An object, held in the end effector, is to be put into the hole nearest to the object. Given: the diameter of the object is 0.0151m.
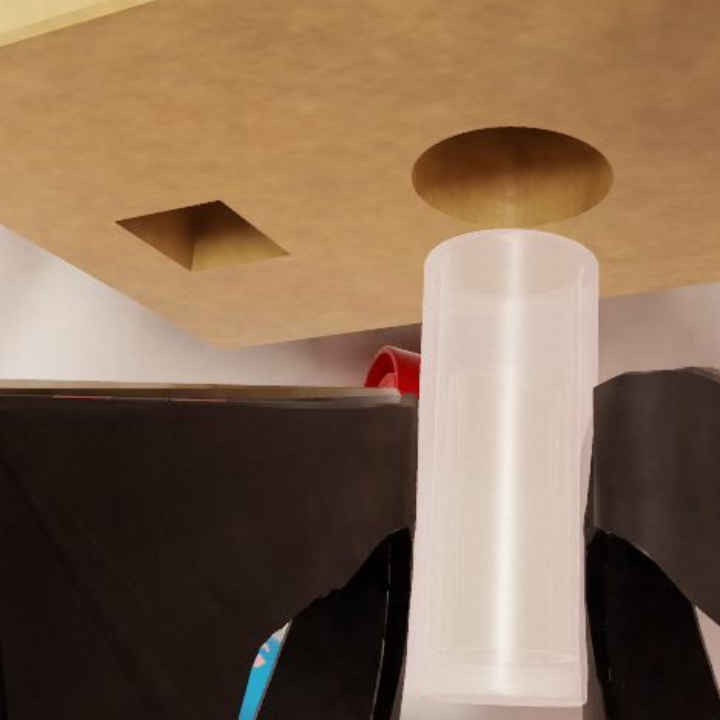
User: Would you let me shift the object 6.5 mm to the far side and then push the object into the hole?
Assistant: Yes. It's already straight, so go ahead.
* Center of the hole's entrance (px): [511, 181]
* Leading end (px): [511, 266]
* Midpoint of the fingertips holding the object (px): [500, 476]
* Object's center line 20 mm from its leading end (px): [506, 491]
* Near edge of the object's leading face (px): [512, 227]
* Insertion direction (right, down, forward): [0.04, -0.94, 0.33]
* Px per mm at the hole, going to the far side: 5.1
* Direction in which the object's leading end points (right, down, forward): [0.04, -0.94, 0.32]
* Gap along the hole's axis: 12.1 mm
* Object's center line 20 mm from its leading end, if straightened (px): [507, 490]
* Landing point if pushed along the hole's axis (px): [513, 145]
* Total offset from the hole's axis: 6.5 mm
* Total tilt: 0°
